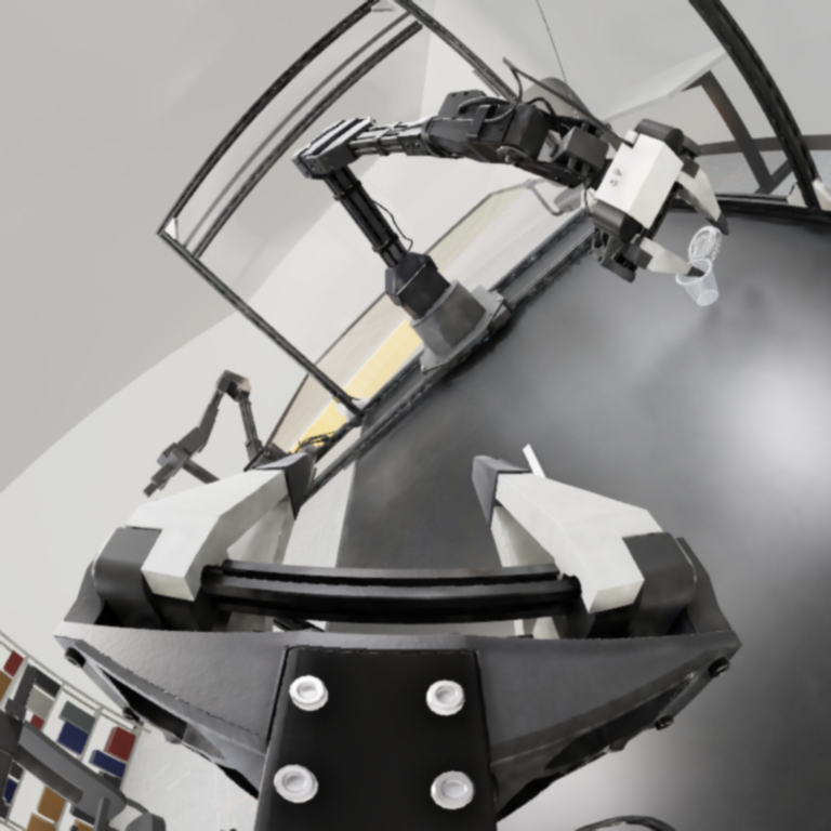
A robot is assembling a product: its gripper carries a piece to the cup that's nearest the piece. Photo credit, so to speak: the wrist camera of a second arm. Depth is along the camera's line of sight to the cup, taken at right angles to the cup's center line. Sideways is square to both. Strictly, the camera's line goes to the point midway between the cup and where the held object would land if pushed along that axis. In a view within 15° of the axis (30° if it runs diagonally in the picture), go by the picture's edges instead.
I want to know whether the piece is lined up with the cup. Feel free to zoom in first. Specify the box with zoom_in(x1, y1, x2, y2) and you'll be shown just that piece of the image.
zoom_in(660, 180, 790, 310)
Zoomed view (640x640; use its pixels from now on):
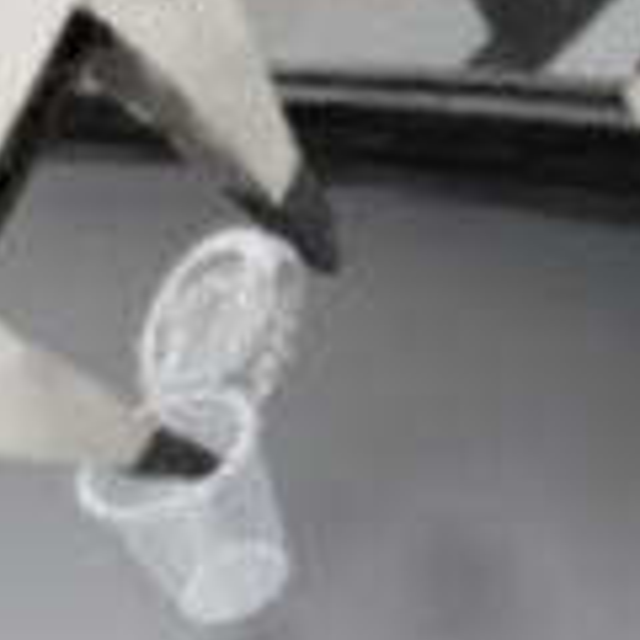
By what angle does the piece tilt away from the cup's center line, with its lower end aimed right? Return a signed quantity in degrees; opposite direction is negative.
23
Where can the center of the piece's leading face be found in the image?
[228, 334]
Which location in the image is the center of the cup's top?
[165, 449]
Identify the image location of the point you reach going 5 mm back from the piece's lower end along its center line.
[211, 321]
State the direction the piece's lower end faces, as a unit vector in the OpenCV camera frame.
[0.93, 0.37, 0.10]
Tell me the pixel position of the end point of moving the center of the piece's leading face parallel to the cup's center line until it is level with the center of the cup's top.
[252, 381]
